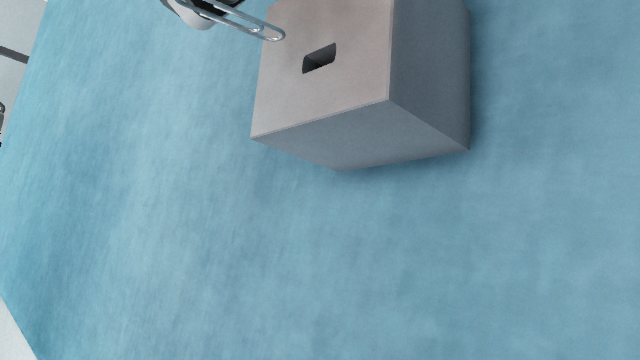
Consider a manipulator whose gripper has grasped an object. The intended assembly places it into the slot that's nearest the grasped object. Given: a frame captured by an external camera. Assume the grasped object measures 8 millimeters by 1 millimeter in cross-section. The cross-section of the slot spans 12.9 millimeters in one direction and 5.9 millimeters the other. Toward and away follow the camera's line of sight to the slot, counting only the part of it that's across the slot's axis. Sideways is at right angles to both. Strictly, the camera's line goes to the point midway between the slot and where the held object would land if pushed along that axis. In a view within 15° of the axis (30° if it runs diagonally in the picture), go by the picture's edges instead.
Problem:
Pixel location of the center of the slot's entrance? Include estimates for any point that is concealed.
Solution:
(318, 58)

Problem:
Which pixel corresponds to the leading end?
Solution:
(282, 38)

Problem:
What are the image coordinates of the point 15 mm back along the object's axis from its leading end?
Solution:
(230, 17)

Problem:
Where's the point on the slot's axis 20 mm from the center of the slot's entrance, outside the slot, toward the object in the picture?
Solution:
(261, 23)

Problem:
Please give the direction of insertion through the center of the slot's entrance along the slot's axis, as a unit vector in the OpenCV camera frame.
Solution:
[0.69, 0.24, 0.68]

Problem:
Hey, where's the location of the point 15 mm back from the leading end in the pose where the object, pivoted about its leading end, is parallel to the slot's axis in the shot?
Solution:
(233, 8)

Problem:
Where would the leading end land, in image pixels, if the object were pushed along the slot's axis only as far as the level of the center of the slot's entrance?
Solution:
(317, 60)

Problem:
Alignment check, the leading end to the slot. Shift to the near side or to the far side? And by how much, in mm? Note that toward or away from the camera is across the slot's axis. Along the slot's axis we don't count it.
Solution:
0 mm

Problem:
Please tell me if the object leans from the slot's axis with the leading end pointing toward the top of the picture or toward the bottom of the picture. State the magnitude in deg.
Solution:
7.7 degrees up

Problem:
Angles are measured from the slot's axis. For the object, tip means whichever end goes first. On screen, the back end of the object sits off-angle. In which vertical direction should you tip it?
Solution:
Up
